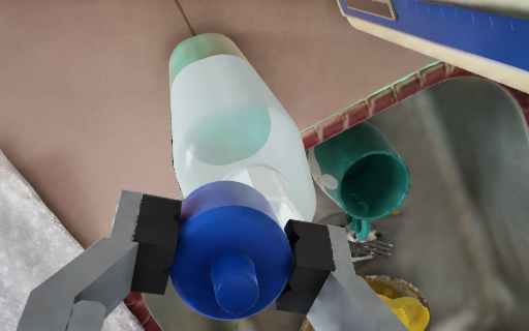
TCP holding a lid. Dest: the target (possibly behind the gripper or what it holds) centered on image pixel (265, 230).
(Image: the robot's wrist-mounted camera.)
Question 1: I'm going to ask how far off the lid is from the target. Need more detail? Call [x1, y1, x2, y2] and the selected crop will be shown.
[50, 51, 330, 331]
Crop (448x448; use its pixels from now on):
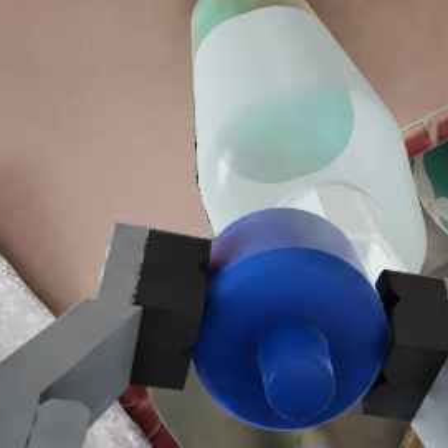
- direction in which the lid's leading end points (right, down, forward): [-0.14, -0.23, 0.96]
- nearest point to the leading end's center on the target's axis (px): (350, 302)

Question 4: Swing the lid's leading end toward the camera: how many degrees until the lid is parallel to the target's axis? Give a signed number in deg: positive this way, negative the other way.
9

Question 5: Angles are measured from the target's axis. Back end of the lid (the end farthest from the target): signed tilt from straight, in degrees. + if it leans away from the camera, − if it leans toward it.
-9°

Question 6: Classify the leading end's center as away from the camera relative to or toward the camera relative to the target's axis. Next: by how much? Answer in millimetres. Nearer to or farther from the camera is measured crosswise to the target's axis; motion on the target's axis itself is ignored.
toward, 7.1 mm

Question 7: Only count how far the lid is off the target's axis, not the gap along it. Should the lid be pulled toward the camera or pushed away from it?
pushed
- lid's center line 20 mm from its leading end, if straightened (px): (294, 350)
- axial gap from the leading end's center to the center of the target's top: 5.5 mm
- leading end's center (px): (280, 286)
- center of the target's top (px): (344, 287)
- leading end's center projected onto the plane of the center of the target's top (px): (277, 271)
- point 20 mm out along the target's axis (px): (366, 347)
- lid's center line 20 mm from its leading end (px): (289, 333)
